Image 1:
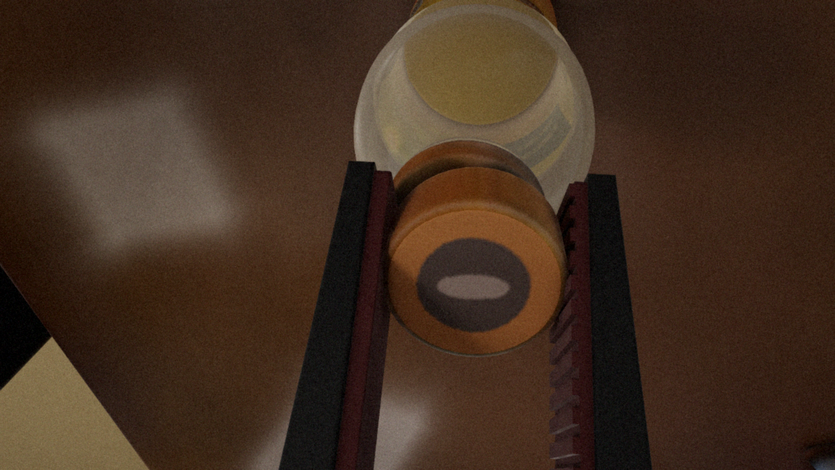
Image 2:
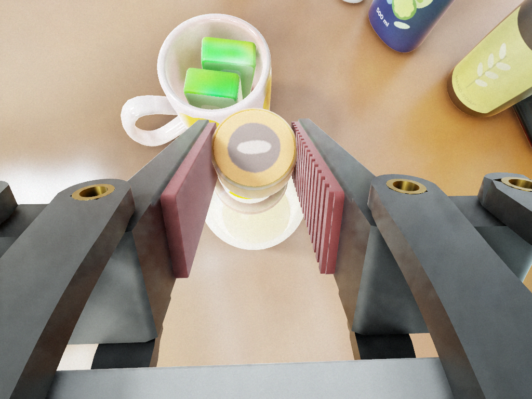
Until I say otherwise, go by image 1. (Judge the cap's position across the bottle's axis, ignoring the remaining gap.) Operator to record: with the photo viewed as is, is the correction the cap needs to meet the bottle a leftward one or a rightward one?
Leftward
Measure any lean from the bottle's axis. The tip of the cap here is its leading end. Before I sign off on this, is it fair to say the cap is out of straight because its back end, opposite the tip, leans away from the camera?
No
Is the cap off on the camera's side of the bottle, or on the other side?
the camera's side
